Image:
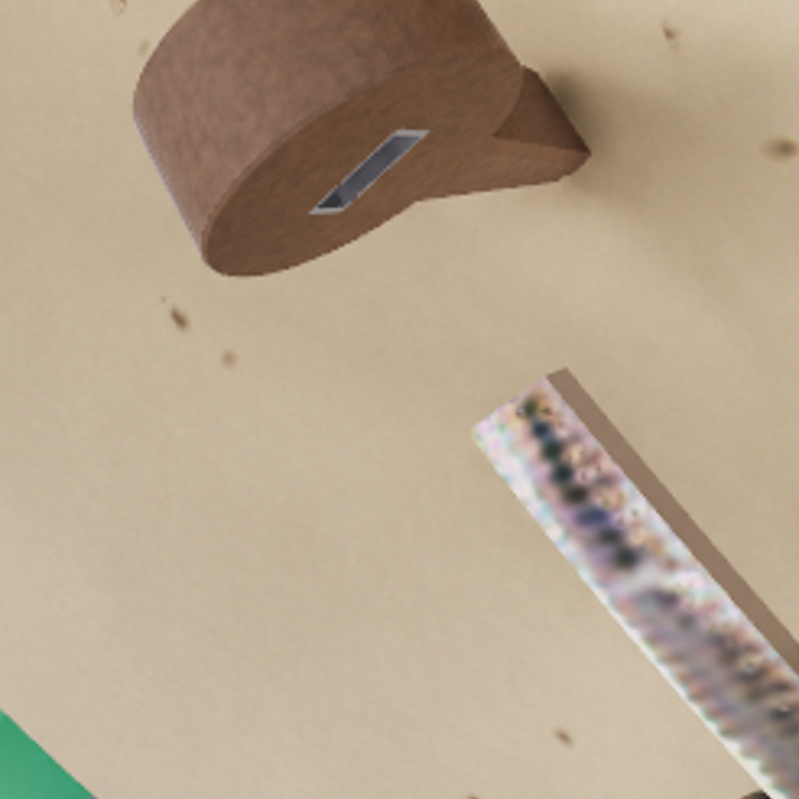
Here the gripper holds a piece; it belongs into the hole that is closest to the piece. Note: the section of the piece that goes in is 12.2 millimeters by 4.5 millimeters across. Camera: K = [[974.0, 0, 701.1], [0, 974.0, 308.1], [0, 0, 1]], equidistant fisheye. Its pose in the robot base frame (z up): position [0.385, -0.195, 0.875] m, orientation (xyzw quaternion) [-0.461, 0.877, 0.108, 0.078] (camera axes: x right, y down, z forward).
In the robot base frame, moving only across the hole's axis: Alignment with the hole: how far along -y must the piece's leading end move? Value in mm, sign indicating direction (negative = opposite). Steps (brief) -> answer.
Move right ≈ -0.3 mm, along [0.00, -0.89, -0.46]
Move to the far side ≈ 4.4 mm, along [0.00, 0.46, -0.89]
y: -0.3 × -0.89 + 4.4 × 0.46 = 2.3 mm
So: -2.3

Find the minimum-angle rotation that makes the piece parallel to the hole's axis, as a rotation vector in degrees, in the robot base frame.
[0, -2, -6]

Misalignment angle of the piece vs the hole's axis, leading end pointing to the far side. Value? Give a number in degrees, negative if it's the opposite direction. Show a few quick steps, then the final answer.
If it were straight, the piece would be seen about 86° from end-on
It's seen about 82° from end-on
Its rear end leans 86 - 82 = 4° to the near side, so its leading end points to the far side
So: 4

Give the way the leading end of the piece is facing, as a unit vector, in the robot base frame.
[0.99, 0.10, -0.03]

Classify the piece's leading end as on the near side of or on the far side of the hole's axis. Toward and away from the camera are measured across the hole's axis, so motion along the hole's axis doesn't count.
Near side

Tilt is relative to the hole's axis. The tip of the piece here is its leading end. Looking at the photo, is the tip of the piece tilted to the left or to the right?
To the left.

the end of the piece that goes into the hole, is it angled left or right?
left

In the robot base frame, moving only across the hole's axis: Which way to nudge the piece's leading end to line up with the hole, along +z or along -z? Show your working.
Move right ≈ -0.3 mm, along [0.00, -0.89, -0.46]
Move to the far side ≈ 4.4 mm, along [0.00, 0.46, -0.89]
z: -0.3 × -0.46 + 4.4 × -0.89 = -3.8 mm
So: -z
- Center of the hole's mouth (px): (368, 172)
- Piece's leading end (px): (511, 393)
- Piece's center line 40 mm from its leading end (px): (752, 689)
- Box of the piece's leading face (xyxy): [467, 358, 552, 430]
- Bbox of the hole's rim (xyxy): [315, 135, 422, 209]
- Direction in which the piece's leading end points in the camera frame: [-0.63, -0.77, 0.09]
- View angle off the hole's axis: 70°
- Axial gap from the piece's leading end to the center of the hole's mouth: 30.4 mm
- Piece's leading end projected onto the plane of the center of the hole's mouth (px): (363, 159)
